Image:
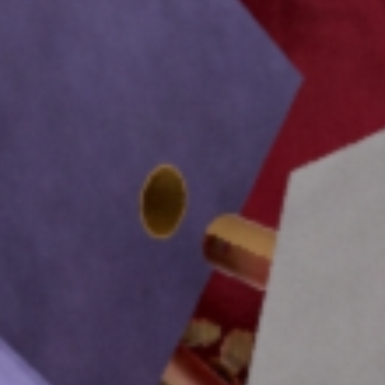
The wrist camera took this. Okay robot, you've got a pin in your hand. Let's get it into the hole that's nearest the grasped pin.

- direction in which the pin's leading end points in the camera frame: [-0.57, -0.24, 0.79]
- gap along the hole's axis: 6.9 mm

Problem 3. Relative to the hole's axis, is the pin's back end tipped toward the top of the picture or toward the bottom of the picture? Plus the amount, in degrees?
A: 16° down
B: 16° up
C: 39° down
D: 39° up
A
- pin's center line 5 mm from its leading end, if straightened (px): (274, 236)

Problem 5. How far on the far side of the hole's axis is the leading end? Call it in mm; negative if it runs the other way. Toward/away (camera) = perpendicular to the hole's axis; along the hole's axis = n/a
-2.3
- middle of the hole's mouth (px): (163, 201)
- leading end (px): (217, 237)

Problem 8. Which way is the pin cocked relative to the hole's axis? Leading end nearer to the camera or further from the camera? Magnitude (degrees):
13° further

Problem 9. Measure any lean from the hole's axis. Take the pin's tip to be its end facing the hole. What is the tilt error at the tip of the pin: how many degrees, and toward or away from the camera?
13° away from the camera
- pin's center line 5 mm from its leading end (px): (260, 258)
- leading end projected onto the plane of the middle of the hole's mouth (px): (141, 238)
